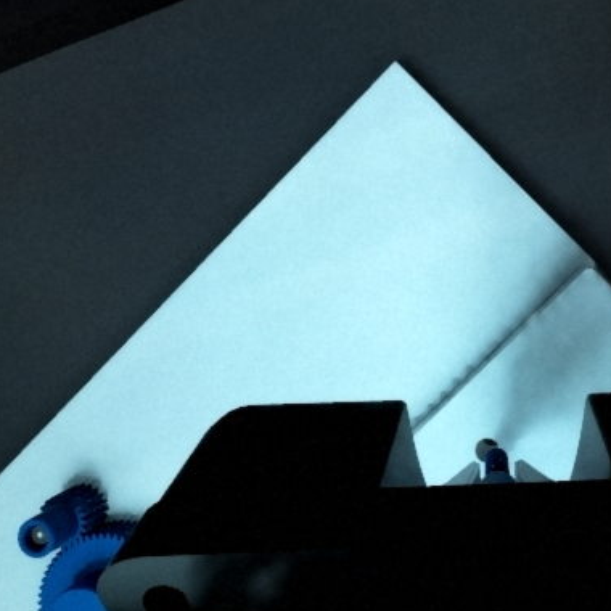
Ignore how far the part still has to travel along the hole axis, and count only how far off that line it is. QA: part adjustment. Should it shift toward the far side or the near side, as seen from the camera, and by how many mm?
Far side, 1 mm

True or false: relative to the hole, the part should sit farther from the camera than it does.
True

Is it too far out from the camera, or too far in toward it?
Too far in toward the camera, 1 mm.

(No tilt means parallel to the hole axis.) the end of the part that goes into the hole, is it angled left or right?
left

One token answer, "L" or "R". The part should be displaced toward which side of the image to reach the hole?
L

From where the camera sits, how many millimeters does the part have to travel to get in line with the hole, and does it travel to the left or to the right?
4 mm, to the left
